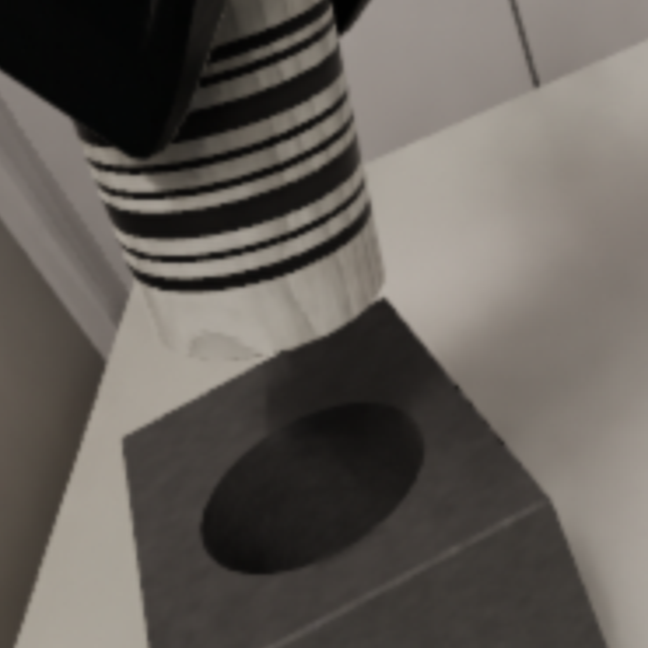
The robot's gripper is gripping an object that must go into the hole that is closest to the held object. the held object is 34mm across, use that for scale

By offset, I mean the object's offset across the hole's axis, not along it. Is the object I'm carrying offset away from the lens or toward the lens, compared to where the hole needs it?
It's offset away from the lens.

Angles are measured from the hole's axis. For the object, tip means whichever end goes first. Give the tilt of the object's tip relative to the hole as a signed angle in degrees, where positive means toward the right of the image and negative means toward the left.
-11.2°

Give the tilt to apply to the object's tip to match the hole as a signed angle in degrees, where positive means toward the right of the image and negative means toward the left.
+11.2°

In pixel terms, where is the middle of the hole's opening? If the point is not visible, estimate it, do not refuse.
x=309, y=482

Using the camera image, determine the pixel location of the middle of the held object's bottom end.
x=268, y=296

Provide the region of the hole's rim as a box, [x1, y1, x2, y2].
[201, 402, 423, 574]

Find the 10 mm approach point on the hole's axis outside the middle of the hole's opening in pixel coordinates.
x=281, y=434

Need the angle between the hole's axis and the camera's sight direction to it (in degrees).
56.5

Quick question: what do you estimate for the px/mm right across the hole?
6.4

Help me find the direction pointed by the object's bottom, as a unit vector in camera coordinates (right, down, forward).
[0.19, 0.75, 0.63]

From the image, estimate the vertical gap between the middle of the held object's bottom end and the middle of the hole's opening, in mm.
28

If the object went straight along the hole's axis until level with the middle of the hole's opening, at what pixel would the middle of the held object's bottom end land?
x=346, y=441
